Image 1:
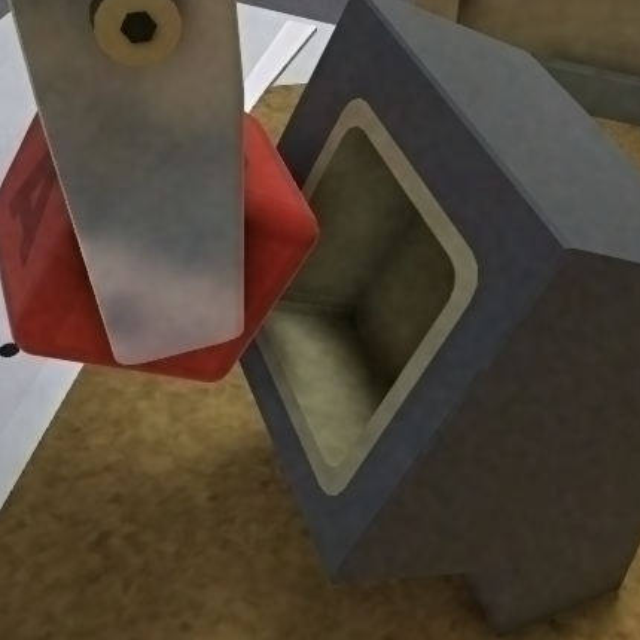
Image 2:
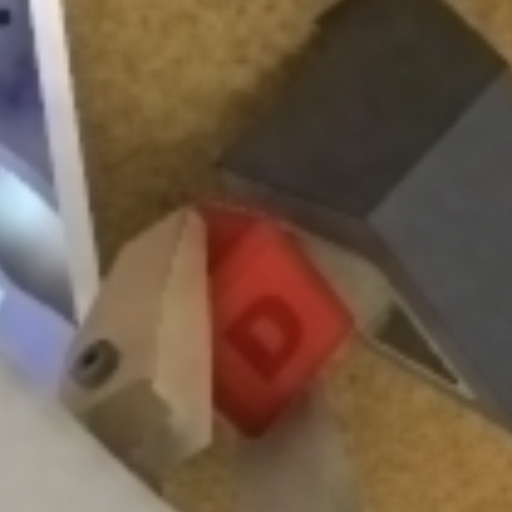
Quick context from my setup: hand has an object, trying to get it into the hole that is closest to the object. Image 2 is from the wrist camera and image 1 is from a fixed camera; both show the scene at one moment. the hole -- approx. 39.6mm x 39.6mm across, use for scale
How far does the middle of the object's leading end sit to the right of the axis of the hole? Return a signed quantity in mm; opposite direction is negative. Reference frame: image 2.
-21.5
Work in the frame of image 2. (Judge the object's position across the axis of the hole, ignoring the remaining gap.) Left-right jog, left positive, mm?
-21.5 mm
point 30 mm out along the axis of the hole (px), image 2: (273, 406)
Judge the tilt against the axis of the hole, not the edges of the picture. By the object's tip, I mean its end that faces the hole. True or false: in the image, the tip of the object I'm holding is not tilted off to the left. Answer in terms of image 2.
False
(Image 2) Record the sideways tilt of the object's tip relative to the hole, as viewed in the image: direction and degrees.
Left, 3°
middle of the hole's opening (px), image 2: (368, 305)
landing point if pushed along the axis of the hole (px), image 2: (299, 235)
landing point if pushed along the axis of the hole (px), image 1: (279, 255)
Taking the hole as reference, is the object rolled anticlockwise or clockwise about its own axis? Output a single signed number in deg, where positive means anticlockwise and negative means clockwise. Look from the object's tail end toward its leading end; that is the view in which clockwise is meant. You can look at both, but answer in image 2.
1
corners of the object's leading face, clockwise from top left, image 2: (198, 194), (274, 210), (364, 322), (281, 292)
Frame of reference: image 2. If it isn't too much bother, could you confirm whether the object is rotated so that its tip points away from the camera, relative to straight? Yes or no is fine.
Yes
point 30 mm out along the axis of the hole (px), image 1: (155, 265)
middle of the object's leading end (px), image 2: (278, 256)
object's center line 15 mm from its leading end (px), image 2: (232, 307)
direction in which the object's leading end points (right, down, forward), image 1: [0.71, 0.19, 0.68]
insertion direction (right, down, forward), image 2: [0.70, -0.70, 0.15]
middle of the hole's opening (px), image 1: (343, 292)
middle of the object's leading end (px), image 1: (245, 250)
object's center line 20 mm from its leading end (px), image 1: (132, 218)
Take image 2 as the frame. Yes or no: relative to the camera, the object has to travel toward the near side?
No
